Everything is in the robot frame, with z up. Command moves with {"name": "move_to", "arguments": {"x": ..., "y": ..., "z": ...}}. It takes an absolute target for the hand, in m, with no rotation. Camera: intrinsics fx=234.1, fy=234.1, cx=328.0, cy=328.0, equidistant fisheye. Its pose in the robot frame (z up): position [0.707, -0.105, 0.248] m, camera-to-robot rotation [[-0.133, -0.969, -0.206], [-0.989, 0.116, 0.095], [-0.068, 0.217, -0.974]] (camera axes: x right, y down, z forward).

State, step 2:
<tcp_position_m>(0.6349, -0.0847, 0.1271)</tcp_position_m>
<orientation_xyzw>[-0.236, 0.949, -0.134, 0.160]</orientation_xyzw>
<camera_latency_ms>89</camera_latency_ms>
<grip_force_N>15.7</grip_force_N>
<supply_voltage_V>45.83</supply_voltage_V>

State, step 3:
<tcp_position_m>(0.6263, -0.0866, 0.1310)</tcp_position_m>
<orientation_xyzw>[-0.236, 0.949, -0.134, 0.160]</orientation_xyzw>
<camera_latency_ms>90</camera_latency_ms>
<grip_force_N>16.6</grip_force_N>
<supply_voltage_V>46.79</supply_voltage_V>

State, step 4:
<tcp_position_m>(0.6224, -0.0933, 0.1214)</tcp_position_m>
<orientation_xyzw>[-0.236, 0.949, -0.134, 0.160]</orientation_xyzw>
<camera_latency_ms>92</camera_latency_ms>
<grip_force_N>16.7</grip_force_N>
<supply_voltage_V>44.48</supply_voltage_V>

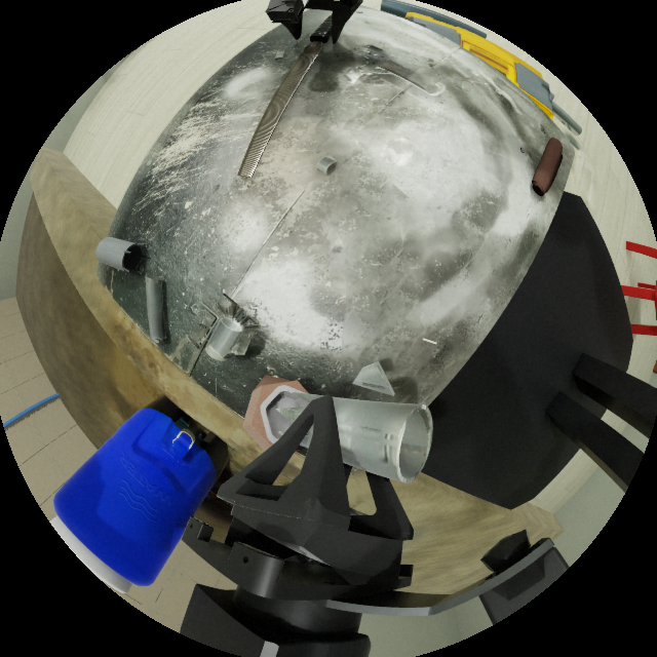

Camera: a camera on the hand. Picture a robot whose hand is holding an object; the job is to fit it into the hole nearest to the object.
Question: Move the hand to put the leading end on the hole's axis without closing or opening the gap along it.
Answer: {"name": "move_to", "arguments": {"x": 0.6227, "y": -0.0931, "z": 0.1214}}

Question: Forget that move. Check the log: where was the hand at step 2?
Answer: (0.6349, -0.0847, 0.1271)

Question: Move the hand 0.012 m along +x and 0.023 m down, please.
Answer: {"name": "move_to", "arguments": {"x": 0.6344, "y": -0.0933, "z": 0.0984}}
